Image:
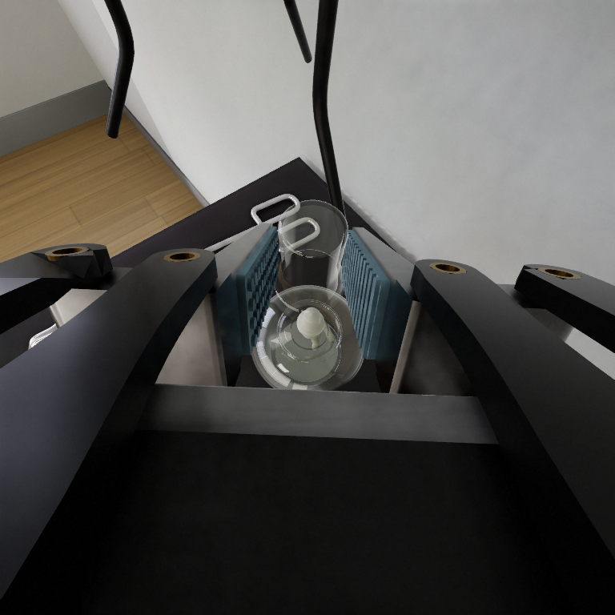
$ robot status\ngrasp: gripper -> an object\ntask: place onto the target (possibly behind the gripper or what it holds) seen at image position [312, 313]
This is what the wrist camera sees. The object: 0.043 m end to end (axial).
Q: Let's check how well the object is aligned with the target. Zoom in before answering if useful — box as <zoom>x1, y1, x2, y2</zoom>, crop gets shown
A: <zoom>260, 240, 380, 360</zoom>
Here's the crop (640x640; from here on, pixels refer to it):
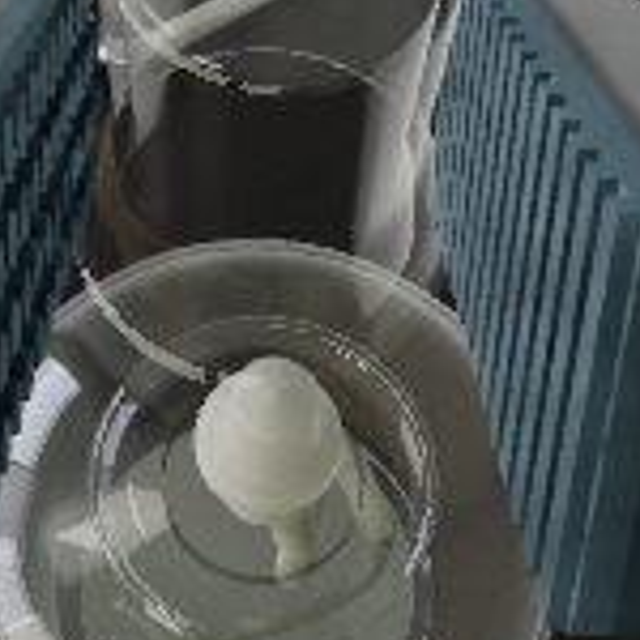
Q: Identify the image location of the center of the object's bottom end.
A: (264, 214)
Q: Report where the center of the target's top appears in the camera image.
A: (276, 392)
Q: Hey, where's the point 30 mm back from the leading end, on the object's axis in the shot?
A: (276, 18)
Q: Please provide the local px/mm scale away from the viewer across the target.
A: 8.6
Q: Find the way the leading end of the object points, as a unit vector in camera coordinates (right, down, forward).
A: [-0.02, 0.36, 0.93]
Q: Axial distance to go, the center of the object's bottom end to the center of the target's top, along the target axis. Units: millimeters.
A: 31.3 mm
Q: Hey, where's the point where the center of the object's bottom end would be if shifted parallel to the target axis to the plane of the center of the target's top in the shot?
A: (252, 340)
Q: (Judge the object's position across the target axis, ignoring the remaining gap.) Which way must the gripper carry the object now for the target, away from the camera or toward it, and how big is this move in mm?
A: Toward the camera, 5.8 mm.
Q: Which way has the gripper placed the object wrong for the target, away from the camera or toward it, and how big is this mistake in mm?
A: Away from the camera, 5.8 mm.
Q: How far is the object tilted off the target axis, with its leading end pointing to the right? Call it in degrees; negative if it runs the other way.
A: 1
